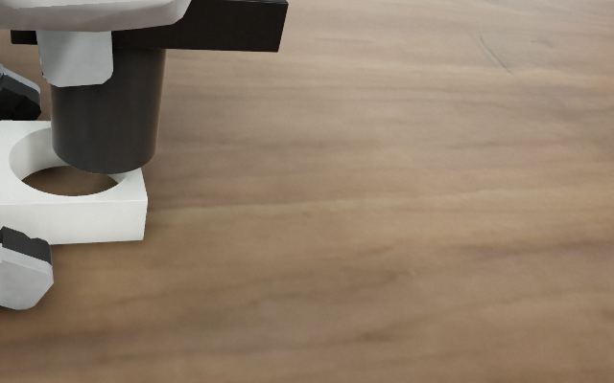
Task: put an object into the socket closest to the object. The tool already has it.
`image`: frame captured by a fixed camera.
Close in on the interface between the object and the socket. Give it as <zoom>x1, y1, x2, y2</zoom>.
<zoom>10, 0, 300, 290</zoom>
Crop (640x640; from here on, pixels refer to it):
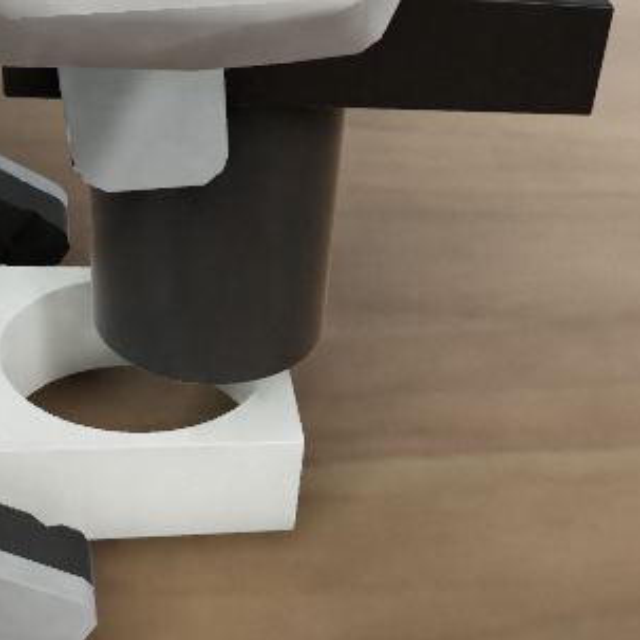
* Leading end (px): (210, 316)
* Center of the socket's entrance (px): (136, 350)
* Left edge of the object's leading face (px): (91, 310)
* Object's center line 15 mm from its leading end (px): (213, 238)
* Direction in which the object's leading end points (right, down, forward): [-0.22, 0.76, 0.61]
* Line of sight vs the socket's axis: 53 degrees
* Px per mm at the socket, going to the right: 6.5
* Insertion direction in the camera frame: [-0.24, 0.76, 0.60]
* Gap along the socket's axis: 7.6 mm
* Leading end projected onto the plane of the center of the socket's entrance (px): (208, 353)

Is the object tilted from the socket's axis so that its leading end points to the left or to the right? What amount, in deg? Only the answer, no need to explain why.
Right, 1 degree

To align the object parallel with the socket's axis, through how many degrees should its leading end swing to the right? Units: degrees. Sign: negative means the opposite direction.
-1

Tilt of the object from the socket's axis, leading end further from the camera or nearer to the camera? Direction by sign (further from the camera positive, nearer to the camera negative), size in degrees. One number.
1

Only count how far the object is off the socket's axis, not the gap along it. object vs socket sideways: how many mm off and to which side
11.2 mm, right

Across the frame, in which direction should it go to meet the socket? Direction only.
left
